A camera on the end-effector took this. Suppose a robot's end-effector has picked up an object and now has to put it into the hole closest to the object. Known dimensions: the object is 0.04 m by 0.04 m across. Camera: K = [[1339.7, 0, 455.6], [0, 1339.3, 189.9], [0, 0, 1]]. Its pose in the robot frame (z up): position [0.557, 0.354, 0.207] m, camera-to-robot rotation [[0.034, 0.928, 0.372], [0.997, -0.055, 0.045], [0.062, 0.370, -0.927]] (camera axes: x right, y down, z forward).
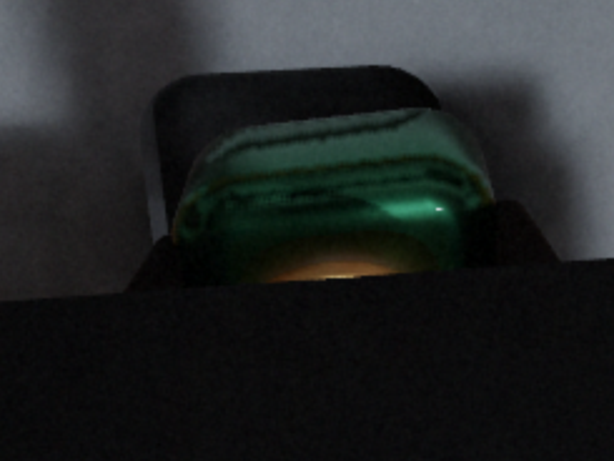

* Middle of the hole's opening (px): (299, 212)
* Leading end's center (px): (348, 247)
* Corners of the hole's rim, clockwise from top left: (131, 77), (442, 61), (453, 335), (167, 352)
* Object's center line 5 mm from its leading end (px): (347, 262)
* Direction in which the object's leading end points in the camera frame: [-0.07, -0.37, 0.93]
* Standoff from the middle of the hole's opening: 2 mm
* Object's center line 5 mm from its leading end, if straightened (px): (347, 262)
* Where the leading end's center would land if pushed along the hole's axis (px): (348, 240)

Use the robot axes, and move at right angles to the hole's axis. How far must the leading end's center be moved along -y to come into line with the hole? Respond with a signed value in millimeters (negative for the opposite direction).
6

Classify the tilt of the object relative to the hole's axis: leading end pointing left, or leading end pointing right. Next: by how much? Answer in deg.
0.2° left

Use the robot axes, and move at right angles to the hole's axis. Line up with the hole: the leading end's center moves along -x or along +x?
-x

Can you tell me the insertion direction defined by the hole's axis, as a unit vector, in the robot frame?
[0.00, 0.00, -1.00]

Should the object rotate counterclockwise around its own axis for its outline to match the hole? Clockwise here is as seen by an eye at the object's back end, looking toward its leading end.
No

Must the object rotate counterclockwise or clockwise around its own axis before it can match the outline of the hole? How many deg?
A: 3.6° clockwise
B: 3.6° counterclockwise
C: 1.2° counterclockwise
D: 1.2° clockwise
A

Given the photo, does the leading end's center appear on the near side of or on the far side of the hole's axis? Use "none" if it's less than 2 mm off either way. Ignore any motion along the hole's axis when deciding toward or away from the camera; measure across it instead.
Far side

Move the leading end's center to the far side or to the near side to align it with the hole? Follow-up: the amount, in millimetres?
4 mm to the near side

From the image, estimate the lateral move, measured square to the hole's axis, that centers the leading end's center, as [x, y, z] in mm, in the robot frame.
[-4.7, -6.4, 0.0]

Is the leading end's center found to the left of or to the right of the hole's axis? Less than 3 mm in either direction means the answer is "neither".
Right

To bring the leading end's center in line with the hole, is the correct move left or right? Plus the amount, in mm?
7 mm left
